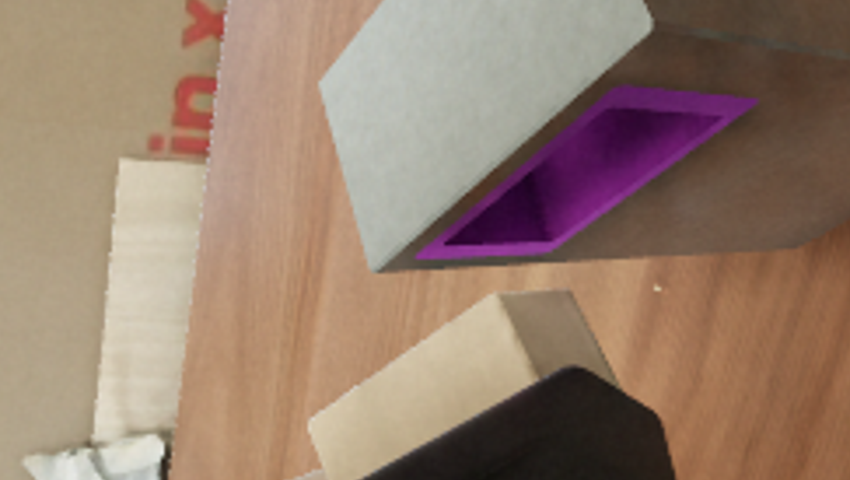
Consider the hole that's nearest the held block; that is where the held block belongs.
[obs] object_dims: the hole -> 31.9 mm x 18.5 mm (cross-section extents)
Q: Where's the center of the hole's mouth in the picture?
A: (576, 184)

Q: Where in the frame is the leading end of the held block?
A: (436, 354)

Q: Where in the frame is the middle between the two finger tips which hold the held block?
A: (498, 457)

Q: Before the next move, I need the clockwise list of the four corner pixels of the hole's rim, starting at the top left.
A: (440, 246), (607, 106), (726, 115), (552, 242)

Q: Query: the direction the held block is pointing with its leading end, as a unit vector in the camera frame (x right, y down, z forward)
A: [-0.42, -0.85, 0.32]

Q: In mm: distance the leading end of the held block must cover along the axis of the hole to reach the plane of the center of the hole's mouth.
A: 15 mm

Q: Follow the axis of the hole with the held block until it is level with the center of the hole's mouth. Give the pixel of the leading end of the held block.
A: (399, 227)

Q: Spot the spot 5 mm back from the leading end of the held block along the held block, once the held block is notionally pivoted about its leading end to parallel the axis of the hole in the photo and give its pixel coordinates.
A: (449, 399)

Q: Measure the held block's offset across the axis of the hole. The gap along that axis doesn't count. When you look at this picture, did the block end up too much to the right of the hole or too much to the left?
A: left

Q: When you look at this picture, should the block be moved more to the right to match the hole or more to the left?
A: right

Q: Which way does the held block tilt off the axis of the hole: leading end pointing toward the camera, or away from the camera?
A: Toward

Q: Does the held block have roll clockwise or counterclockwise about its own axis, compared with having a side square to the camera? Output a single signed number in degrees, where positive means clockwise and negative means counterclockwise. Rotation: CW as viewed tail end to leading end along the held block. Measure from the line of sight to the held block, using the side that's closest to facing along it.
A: -36

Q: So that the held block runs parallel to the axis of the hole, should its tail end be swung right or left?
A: Left

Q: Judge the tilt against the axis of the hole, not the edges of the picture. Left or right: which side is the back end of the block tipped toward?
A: Right

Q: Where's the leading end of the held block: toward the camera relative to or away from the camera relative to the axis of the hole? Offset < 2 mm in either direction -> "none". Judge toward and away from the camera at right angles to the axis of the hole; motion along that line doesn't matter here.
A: Toward

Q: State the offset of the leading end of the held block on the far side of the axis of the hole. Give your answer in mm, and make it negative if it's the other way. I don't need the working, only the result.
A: -5

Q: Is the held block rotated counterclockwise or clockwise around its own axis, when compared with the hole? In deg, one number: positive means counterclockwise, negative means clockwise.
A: -16

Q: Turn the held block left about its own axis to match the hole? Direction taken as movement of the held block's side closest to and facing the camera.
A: Yes
